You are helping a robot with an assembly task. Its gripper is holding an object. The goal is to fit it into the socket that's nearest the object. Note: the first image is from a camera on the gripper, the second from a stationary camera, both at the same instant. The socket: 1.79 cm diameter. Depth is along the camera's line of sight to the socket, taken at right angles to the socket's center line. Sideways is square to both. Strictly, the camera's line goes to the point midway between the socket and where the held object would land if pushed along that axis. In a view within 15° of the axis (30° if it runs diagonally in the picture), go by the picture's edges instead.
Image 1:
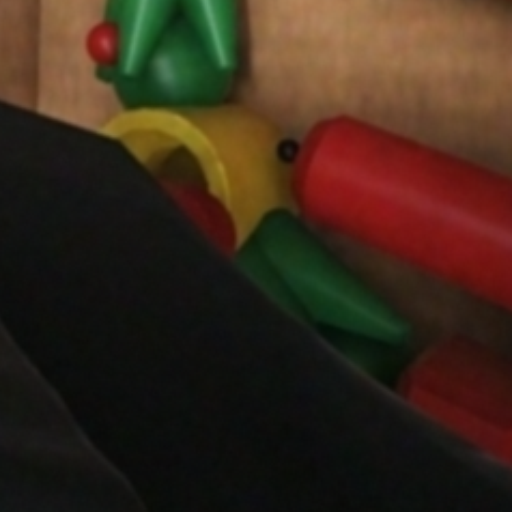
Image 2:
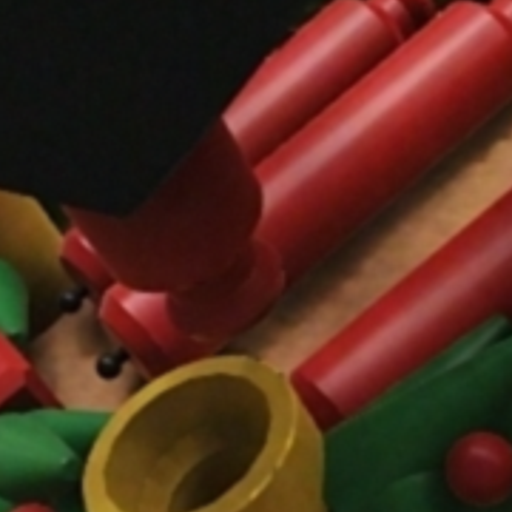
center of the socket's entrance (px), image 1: [147, 197]
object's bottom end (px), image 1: [196, 233]
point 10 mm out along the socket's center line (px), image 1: [110, 204]
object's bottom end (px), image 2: [232, 299]
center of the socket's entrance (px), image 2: [185, 444]
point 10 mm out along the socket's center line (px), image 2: [137, 379]
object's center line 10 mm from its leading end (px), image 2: [185, 227]
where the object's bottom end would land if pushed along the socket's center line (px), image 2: [271, 362]
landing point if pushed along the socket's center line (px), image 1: [228, 224]
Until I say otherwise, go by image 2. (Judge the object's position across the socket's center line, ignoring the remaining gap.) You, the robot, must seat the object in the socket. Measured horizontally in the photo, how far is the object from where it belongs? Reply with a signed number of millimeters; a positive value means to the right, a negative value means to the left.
+11.8 mm
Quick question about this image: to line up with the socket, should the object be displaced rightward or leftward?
It should be displaced leftward.
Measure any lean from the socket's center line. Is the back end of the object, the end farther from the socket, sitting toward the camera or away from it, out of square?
Toward the camera
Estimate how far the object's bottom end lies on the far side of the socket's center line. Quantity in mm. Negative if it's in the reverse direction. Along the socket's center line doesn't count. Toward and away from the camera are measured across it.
+3.1
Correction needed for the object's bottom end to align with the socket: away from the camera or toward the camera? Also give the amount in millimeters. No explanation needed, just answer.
3.1 mm toward
